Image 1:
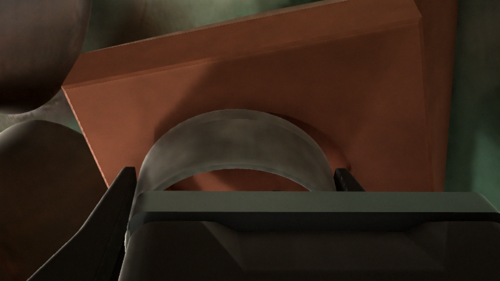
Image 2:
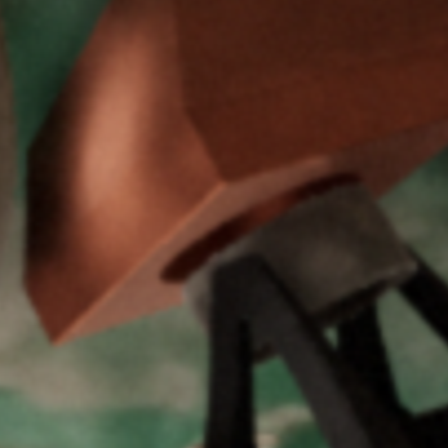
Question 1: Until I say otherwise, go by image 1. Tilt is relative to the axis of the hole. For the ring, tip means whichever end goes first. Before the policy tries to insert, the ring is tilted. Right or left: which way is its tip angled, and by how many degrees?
Left, 3 degrees
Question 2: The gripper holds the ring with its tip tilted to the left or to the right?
The tip is tilted to the left.
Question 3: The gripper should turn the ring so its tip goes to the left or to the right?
So the tip goes to the right.
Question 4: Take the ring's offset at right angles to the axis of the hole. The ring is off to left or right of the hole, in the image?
Left
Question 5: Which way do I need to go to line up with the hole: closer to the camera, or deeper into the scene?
Deeper into the scene.
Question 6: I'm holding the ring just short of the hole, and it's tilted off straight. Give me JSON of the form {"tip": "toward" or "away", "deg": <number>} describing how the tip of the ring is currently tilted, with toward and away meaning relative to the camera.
{"tip": "away", "deg": 2}
